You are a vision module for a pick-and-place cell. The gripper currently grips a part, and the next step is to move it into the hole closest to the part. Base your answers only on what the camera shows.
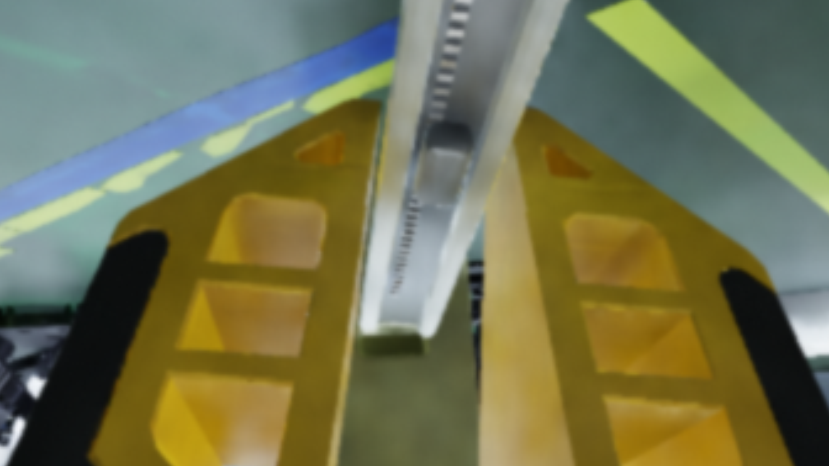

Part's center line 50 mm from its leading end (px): (423, 219)

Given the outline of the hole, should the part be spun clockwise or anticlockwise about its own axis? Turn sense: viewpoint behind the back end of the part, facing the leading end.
Anticlockwise

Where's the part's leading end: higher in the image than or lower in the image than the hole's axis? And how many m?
0.0000 m

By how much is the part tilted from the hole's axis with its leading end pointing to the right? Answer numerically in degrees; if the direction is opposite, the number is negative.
-1
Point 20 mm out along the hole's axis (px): (398, 321)
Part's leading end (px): (397, 318)
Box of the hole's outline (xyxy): [357, 320, 430, 357]
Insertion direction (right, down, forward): [-0.06, 0.40, 0.91]
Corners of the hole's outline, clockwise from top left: (357, 323), (428, 320), (430, 355), (358, 357)
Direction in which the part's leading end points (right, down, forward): [-0.09, 0.49, 0.87]
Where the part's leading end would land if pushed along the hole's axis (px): (392, 339)
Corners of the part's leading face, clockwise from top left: (362, 297), (436, 305), (434, 339), (358, 331)
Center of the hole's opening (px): (393, 339)
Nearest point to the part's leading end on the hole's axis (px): (399, 318)
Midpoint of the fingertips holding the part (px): (440, 127)

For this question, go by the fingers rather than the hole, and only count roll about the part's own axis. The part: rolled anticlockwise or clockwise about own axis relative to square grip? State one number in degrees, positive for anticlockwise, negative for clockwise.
-2
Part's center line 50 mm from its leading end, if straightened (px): (415, 251)

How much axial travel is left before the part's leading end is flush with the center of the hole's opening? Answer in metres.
Can't tell exactly when looking along the axis: about 0.0070 to 0.0280 m. A look from the side would settle it.

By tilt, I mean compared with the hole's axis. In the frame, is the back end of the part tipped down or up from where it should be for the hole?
up
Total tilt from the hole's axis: 6°
